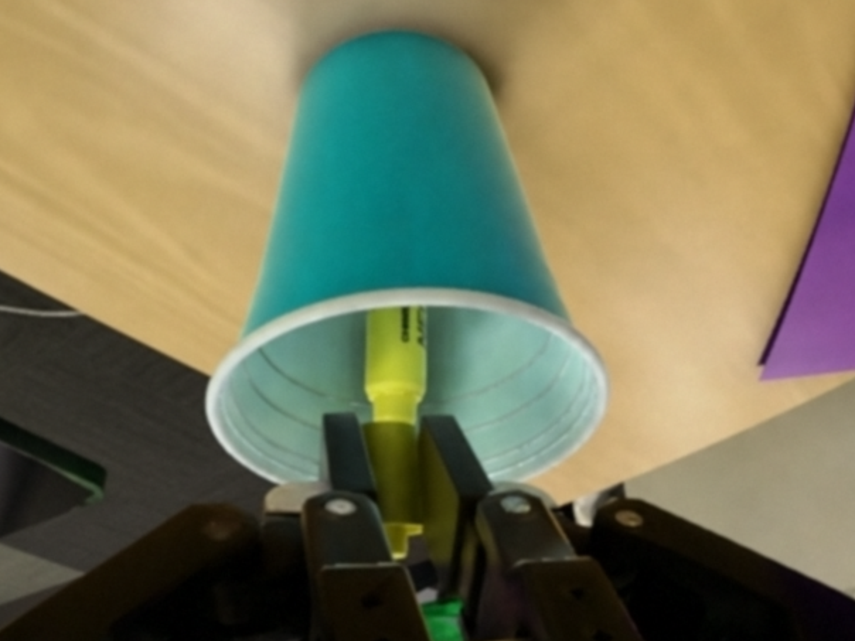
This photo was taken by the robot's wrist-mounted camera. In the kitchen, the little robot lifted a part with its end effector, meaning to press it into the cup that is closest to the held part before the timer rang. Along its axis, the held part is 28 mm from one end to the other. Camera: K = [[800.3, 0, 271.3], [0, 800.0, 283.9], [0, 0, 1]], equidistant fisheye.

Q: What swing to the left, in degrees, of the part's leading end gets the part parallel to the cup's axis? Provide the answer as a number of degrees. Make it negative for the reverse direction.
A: -1

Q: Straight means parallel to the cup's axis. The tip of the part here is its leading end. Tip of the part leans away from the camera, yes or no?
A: No

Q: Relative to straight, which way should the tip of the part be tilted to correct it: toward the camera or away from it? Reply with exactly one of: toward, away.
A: away

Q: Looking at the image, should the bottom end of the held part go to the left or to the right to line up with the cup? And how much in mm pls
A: right, 6.0 mm

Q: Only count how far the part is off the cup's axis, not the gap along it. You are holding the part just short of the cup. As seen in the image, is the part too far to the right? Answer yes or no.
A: No

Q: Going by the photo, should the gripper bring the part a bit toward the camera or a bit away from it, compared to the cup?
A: A bit away from the camera, 11.7 mm.

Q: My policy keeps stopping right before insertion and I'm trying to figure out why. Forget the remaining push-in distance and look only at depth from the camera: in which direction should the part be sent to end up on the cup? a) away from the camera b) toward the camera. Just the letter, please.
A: a
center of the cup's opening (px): (409, 425)
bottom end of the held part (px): (383, 429)
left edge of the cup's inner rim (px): (218, 428)
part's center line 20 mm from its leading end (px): (385, 520)
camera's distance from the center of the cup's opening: 19.0 cm
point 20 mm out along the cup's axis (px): (411, 502)
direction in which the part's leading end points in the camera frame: [0.02, -0.90, 0.43]
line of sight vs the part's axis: 75°
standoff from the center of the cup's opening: 7.4 mm
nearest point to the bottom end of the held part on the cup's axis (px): (410, 453)
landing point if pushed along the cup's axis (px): (383, 400)
